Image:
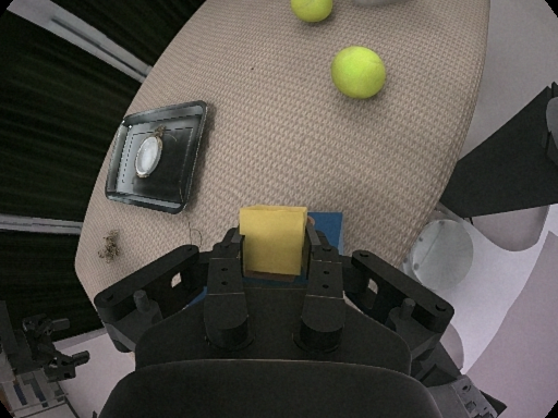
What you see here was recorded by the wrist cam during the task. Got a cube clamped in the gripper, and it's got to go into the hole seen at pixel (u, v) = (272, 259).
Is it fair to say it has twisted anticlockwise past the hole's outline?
Yes
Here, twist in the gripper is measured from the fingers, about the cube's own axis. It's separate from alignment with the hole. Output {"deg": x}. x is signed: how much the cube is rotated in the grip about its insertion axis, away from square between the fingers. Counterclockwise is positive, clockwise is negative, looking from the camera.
{"deg": -10}
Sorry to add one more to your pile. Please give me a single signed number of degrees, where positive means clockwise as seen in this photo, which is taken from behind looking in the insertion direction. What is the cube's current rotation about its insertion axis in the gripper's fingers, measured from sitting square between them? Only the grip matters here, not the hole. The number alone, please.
10
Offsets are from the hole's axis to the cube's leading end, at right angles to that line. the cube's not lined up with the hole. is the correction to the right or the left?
to the left
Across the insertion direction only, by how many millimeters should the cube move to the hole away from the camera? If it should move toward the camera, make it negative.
+21.7 mm
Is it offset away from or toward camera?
Toward
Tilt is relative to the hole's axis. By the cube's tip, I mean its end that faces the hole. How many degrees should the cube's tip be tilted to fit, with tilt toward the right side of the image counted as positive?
11°
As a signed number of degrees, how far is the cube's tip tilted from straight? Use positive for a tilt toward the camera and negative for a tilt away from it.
+18°
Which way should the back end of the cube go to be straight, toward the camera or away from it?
Toward the camera, by 18°.
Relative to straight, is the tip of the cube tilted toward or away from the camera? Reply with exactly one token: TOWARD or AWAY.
TOWARD
